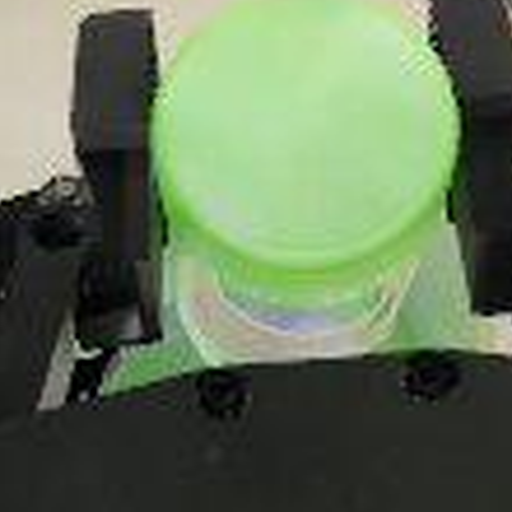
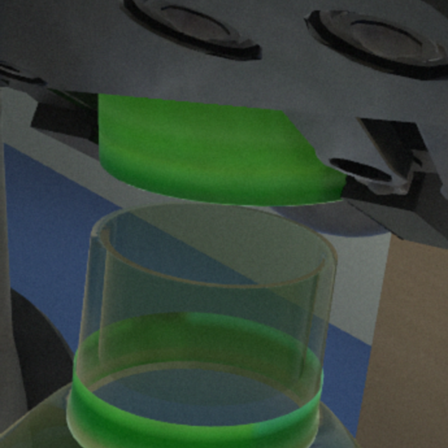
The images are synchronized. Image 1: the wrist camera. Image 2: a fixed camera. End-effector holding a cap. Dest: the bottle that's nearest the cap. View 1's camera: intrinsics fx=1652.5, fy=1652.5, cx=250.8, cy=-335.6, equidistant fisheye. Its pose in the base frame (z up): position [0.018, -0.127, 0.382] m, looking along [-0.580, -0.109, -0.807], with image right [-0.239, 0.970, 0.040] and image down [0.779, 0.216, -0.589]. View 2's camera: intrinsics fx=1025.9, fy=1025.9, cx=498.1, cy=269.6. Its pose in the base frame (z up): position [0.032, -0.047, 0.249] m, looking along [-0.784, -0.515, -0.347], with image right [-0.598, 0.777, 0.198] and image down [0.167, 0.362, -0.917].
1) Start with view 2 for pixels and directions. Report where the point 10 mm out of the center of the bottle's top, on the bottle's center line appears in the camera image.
(228, 150)

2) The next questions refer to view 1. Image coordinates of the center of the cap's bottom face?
(303, 171)

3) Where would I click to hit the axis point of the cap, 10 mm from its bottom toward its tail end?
(301, 143)

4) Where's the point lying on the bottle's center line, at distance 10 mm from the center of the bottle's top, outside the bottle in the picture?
(311, 210)

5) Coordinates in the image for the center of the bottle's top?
(304, 237)

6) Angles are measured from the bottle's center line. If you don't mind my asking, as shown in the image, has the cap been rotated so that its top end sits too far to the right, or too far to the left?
Its top end sits 4° too far to the left.

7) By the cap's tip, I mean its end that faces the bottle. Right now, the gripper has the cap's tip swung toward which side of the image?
Right

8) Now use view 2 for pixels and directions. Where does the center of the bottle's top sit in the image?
(218, 242)

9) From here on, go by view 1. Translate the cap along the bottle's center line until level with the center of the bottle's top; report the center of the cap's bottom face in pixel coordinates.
(298, 193)

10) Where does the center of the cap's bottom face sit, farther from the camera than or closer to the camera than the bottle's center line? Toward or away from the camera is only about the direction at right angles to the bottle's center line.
farther

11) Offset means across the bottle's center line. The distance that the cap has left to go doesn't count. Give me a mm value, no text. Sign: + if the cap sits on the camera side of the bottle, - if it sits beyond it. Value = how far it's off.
-5

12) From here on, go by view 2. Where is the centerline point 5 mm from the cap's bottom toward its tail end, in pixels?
(252, 117)

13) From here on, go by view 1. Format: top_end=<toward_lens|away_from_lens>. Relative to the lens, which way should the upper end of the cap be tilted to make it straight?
top_end=away_from_lens

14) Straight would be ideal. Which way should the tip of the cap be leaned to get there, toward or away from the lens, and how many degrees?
Toward the lens, 3°

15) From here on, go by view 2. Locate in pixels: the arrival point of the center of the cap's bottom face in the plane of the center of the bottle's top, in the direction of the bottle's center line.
(243, 230)

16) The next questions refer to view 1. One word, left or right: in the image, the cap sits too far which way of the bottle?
left

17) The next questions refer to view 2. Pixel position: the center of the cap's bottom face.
(251, 163)
